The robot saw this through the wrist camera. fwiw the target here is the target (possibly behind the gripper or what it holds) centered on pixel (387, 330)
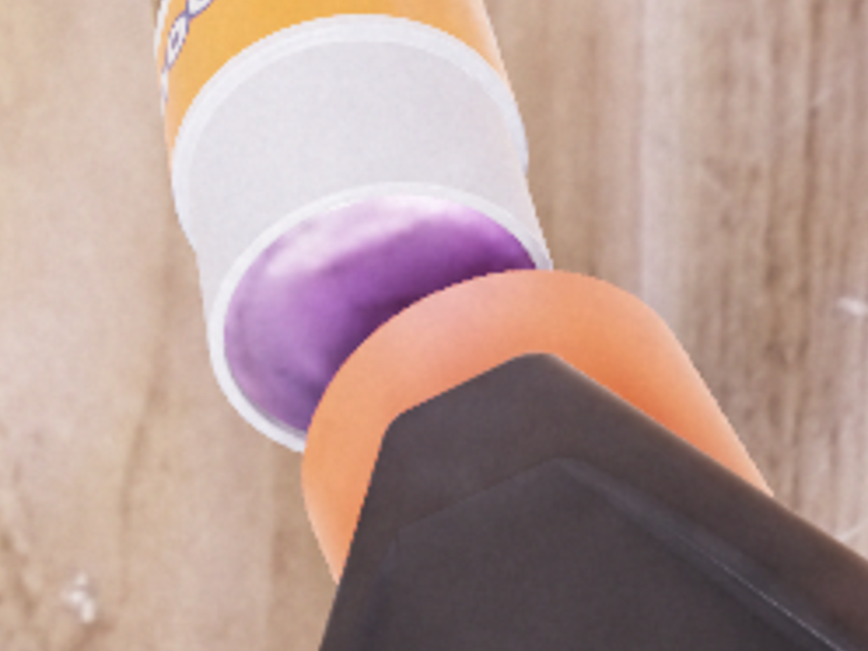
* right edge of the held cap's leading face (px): (692, 381)
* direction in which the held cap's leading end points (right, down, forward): [-0.31, -0.51, 0.80]
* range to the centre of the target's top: 16.9 cm

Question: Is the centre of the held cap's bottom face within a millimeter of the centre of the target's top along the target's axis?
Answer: no
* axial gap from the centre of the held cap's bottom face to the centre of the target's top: 11.9 mm
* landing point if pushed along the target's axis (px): (472, 334)

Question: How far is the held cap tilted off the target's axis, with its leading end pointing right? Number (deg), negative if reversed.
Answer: -7

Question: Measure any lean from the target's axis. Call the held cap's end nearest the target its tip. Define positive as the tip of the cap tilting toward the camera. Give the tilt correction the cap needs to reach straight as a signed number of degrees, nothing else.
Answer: 5

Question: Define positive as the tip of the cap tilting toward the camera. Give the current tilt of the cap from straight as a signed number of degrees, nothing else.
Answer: -5

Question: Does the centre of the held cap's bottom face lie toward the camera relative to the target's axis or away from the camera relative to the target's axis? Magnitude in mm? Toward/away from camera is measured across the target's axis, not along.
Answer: away, 2.2 mm

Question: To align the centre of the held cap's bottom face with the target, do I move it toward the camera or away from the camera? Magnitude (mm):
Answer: toward, 2.2 mm

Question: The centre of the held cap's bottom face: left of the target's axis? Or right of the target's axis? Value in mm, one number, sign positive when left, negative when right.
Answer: -5.7
